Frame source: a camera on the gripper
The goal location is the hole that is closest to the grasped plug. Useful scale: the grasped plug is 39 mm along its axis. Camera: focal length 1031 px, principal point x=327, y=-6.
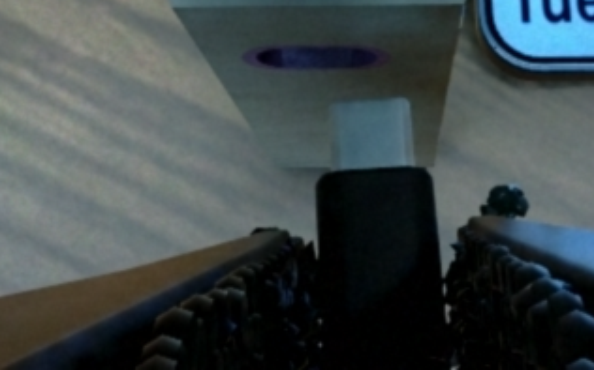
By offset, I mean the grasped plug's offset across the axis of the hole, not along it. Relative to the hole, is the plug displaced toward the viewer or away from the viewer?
Toward the viewer

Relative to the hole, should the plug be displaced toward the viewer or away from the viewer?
Away from the viewer

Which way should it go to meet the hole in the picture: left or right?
Left

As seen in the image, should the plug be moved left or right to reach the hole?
Left

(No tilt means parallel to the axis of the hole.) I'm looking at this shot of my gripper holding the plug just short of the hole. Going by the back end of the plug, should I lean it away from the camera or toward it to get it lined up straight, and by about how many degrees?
Away from the camera, 5.7°

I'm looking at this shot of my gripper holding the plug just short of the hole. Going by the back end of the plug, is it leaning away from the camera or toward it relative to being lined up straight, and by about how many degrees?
Toward the camera, 5.7°

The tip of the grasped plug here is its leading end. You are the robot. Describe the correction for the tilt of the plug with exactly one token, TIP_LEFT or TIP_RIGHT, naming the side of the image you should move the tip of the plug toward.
TIP_RIGHT

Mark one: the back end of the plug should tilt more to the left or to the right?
left

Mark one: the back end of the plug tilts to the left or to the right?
right
